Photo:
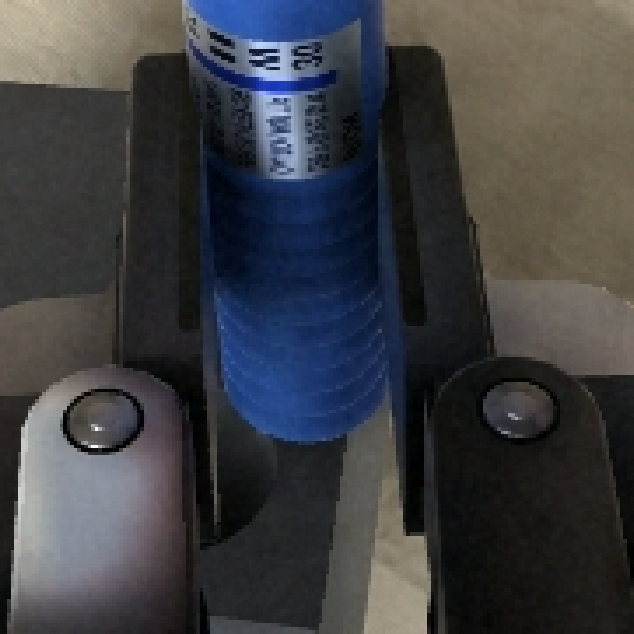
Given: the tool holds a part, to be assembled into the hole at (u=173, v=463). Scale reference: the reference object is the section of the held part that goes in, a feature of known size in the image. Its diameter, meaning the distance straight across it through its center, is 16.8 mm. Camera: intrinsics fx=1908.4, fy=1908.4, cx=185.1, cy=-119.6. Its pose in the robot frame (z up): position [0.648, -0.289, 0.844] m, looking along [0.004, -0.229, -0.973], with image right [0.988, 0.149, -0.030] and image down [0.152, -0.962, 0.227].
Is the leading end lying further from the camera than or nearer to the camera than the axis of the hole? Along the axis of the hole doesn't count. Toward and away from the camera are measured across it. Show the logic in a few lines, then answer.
Leading end at (306,373), hole at (173,463)
Gap along the axis ≈ 15.9 mm
Pushed straight in, it lands at (311,471)
Its miss has a component of 19.1 px nearer to the camera
Scale that way ≈ 8.07 px/mm
Offset = 19.1 / 8.07 = 2.4 mm
Answer: Nearer

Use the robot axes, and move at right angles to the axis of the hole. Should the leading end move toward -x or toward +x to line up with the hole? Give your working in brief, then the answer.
Move to the right ≈ -14.4 mm, along [0.97, 0.23, -0.05]
Move further from the camera ≈ 2.4 mm, along [-0.13, 0.38, -0.91]
x: -14.4 × 0.97 + 2.4 × -0.13 = -14.3 mm
Answer: -x

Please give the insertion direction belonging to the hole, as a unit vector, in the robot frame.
[0.19, -0.90, -0.40]

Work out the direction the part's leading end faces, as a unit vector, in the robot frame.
[0.20, -0.88, -0.43]

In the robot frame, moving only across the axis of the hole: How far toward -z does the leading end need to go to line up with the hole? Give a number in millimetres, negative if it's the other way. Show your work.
Move to the right ≈ -14.4 mm, along [0.97, 0.23, -0.05]
Move further from the camera ≈ 2.4 mm, along [-0.13, 0.38, -0.91]
z: -14.4 × -0.05 + 2.4 × -0.91 = -1.5 mm
Answer: 1.5

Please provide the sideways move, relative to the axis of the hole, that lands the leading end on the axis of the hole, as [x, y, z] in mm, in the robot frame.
[-14.3, -2.4, -1.5]

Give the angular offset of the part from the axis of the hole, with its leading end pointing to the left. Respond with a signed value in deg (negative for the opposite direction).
-1

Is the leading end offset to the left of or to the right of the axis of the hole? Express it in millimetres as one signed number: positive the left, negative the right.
-14.4

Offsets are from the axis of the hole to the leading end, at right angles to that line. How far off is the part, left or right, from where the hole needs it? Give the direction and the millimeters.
14.4 mm right
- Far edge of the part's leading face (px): (298,306)
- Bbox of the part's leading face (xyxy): [223, 306, 390, 445]
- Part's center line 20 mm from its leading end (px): (298,239)
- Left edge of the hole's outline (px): (69,472)
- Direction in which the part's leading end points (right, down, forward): [0.08, 0.78, 0.62]
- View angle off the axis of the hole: 36°
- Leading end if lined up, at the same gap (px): (161,366)
